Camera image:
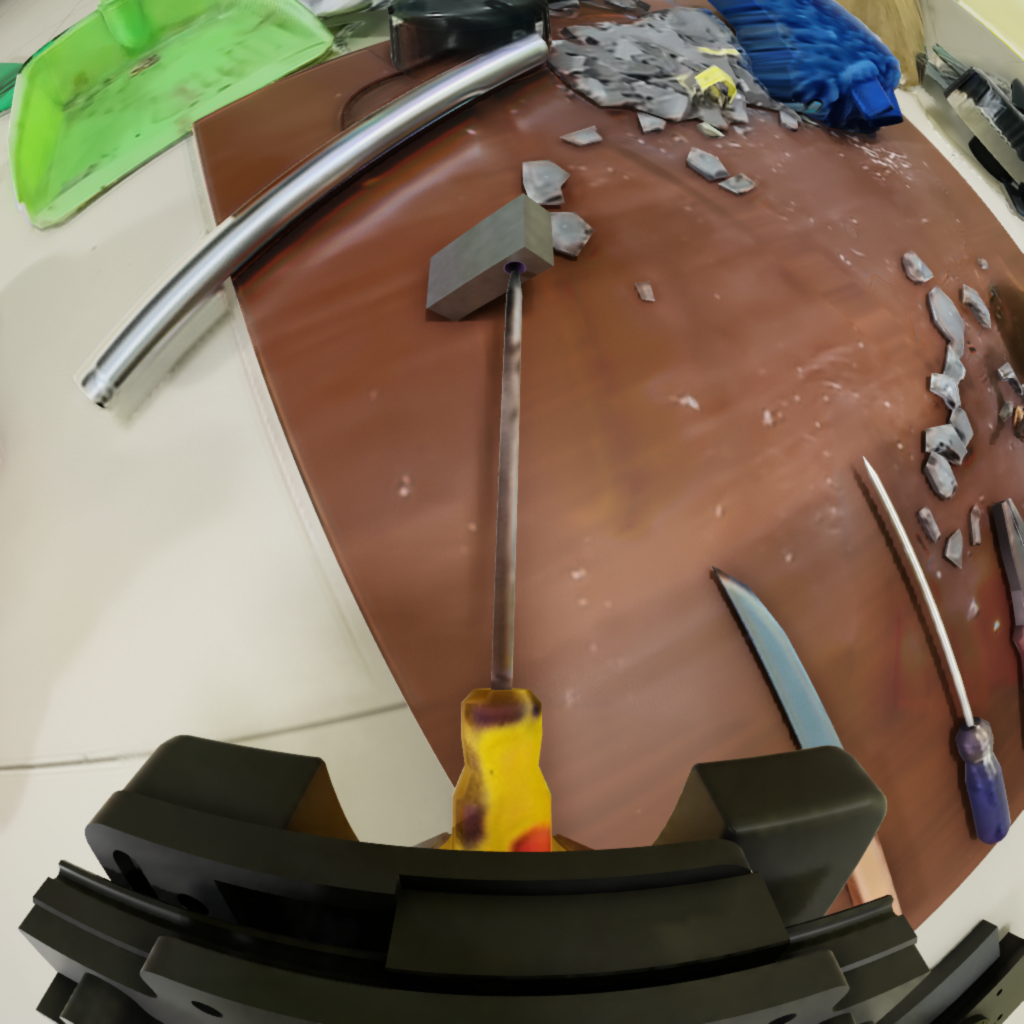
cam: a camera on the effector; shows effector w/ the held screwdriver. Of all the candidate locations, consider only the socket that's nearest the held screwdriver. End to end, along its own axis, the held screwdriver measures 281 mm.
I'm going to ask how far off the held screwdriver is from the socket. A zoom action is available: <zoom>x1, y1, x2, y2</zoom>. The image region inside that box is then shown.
<zoom>450, 250, 560, 360</zoom>
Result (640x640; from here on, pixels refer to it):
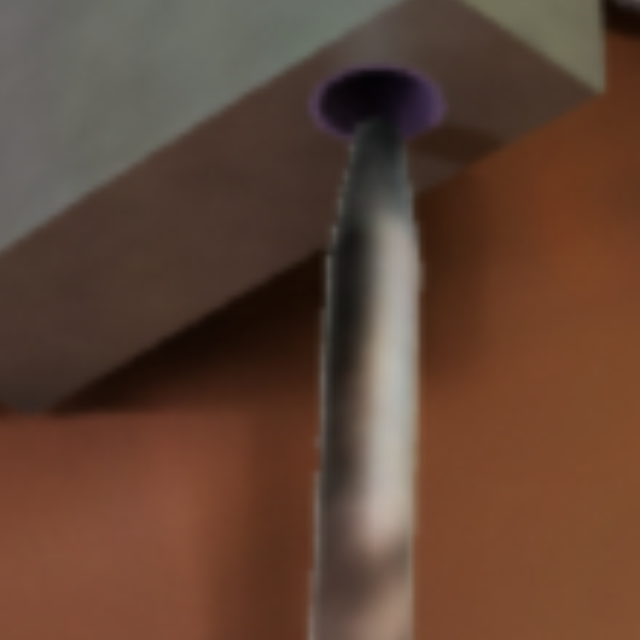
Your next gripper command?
Swing the held screwdriver's back end 4° farther from the camera, pivoting on its leading end. Move the held screwdriver 1.8 mm closer to the camera. Then slide it straight in.
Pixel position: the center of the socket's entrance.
(377, 105)
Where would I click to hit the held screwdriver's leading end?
(377, 133)
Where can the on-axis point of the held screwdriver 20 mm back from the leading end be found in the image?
(376, 361)
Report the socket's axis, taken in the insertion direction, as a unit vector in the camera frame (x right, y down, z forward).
[-0.01, -0.98, 0.21]
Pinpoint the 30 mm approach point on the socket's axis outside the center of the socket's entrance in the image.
(381, 477)
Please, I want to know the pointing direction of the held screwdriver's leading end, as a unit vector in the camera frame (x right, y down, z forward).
[0.00, -0.96, 0.28]
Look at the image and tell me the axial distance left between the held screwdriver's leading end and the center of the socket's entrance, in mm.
1.1
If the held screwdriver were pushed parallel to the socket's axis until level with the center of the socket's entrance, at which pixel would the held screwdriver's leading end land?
(377, 121)
